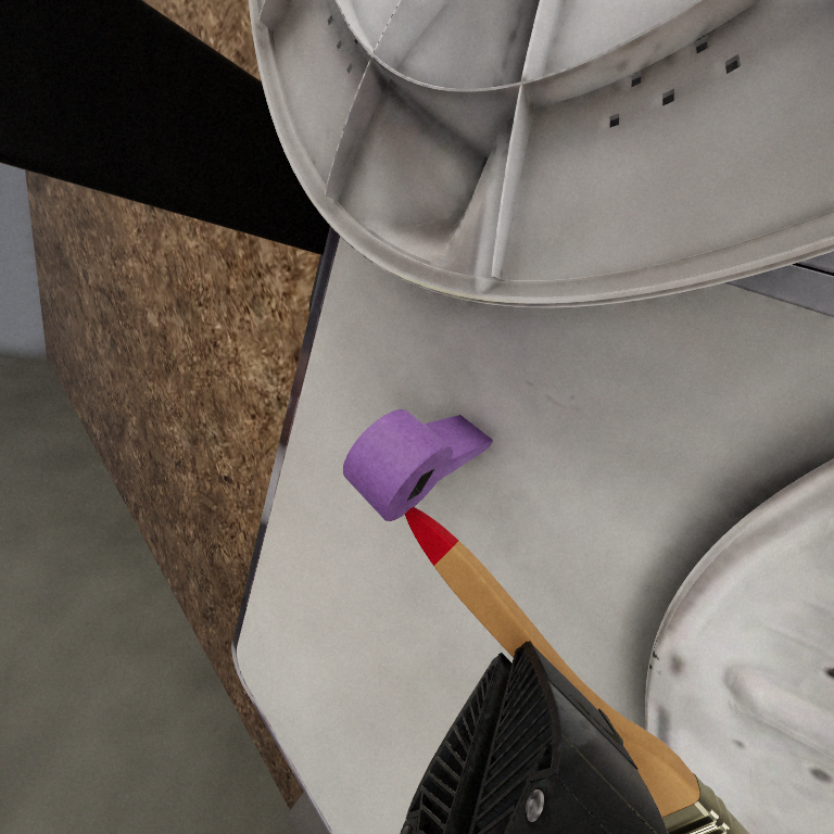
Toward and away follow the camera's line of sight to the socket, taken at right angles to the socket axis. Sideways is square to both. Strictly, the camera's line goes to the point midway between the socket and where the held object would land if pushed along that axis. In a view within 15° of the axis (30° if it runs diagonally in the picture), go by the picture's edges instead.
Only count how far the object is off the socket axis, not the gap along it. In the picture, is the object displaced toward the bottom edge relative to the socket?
Yes
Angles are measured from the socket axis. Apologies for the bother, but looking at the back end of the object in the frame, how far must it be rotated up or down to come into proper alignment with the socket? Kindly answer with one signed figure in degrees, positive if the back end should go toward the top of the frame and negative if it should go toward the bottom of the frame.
+3.8°
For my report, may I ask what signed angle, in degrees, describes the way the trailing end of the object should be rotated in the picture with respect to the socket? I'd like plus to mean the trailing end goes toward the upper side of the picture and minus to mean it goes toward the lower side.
+3.8°
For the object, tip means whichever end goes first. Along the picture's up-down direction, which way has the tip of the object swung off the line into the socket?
Upward
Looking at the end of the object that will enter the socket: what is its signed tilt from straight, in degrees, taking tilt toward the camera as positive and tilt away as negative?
5.4°
